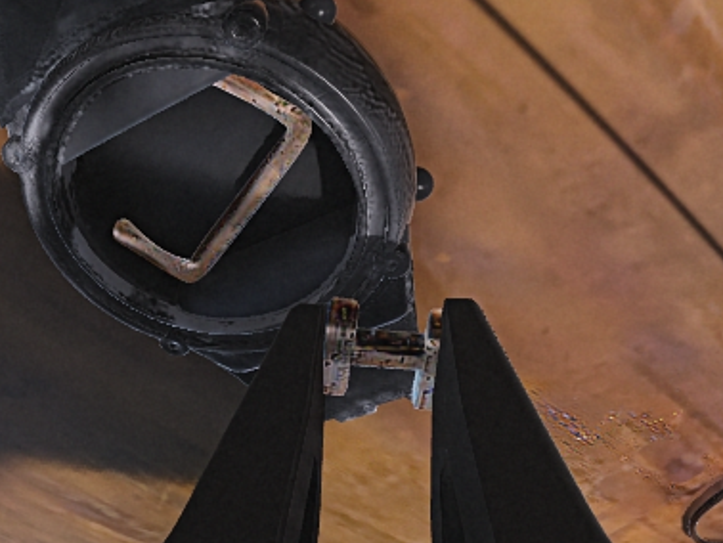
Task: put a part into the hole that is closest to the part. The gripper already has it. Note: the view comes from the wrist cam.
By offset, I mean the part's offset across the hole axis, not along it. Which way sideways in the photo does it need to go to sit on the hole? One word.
left
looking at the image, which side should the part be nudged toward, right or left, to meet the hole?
left
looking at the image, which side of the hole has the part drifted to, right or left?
right
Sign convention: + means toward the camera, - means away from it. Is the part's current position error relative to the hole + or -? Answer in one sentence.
The error is -.
